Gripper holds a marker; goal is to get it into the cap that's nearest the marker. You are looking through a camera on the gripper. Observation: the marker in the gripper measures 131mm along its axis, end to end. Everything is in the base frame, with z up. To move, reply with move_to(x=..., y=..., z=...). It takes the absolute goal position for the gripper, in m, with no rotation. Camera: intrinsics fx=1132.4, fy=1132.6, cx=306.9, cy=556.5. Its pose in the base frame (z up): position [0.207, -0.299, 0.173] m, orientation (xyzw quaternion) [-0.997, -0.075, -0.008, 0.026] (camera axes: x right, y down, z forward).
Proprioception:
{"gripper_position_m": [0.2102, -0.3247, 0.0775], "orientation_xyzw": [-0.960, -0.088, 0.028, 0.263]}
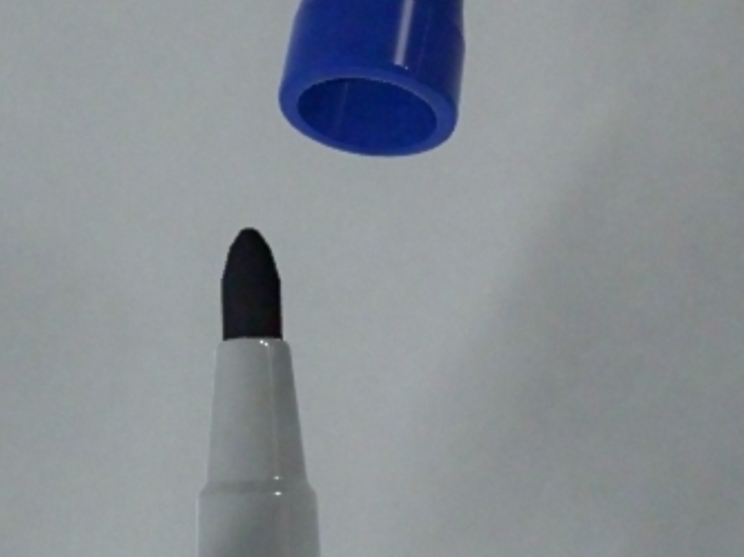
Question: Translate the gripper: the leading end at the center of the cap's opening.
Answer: move_to(x=0.2177, y=-0.3143, z=0.0765)

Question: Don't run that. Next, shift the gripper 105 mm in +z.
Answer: move_to(x=0.2102, y=-0.3247, z=0.1825)
